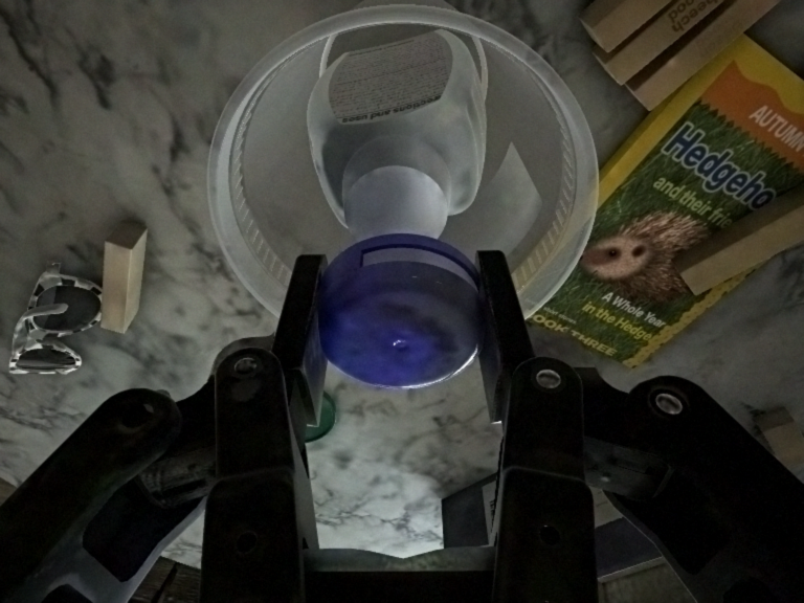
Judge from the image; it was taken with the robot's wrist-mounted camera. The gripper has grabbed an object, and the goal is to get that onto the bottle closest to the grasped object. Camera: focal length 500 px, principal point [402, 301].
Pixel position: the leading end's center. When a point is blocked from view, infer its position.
[401, 296]
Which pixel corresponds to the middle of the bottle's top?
[395, 214]
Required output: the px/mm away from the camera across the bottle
3.0
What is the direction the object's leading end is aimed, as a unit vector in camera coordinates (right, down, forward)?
[0.00, -0.71, 0.70]
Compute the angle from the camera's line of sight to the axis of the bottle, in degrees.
30°
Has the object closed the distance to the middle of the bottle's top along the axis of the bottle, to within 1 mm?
No
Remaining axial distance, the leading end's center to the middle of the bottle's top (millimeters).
33.0 mm
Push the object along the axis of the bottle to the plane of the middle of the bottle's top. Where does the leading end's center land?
[402, 226]
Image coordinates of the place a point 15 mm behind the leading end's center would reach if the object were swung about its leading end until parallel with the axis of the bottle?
[401, 339]
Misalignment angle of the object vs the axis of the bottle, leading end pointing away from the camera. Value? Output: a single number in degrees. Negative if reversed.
-6
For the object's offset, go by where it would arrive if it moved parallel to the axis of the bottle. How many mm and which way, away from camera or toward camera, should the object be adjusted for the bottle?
4.2 mm toward the camera.
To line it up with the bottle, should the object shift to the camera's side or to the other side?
the camera's side
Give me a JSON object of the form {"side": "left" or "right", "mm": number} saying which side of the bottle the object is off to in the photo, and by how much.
{"side": "right", "mm": 2.0}
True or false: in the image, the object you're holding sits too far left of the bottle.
False
